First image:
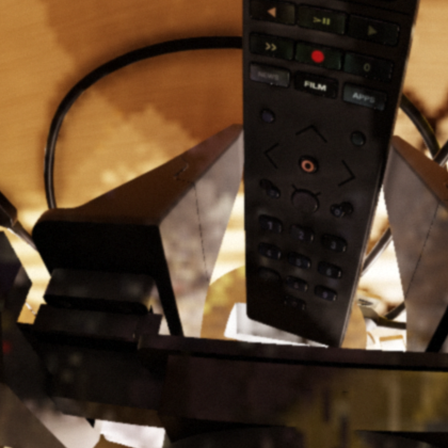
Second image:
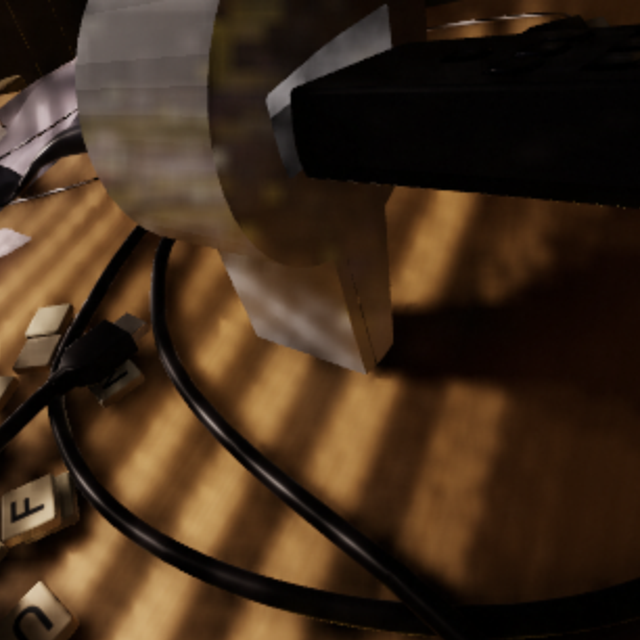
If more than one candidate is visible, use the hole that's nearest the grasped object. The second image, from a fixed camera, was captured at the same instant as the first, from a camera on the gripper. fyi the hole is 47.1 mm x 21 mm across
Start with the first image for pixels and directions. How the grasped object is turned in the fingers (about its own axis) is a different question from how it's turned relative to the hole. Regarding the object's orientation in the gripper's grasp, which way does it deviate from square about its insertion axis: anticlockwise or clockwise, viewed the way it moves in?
Clockwise
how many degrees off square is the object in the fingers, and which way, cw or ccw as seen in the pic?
18° cw
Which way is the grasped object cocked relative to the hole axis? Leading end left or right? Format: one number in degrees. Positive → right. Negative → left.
1
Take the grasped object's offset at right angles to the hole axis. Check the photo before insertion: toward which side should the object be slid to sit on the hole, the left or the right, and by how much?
The left, 8.7 mm
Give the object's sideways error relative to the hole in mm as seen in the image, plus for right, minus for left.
+8.7 mm
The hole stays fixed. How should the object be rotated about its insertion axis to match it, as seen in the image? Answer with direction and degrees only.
counterclockwise 12 degrees
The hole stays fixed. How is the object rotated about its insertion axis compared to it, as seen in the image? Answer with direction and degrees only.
clockwise 12 degrees
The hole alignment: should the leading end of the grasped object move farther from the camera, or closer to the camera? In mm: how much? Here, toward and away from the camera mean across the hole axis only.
Farther, 0.6 mm
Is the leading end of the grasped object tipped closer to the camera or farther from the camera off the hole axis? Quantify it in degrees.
0°
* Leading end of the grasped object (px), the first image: (298, 320)
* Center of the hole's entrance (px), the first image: (278, 328)
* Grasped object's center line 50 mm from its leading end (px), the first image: (307, 242)
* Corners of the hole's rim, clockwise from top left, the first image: (233, 301), (331, 317), (326, 355), (223, 338)
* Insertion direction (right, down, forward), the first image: [-0.07, 0.63, 0.77]
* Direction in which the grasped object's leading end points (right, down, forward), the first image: [-0.05, 0.64, 0.77]
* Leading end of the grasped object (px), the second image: (350, 106)
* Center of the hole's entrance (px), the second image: (337, 88)
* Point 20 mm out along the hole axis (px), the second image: (422, 87)
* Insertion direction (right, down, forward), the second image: [-0.66, -0.27, 0.70]
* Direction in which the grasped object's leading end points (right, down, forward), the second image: [-0.68, -0.26, 0.69]
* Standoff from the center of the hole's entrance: 8.8 mm
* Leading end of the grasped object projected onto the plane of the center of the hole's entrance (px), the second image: (315, 106)
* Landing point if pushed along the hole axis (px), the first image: (297, 331)
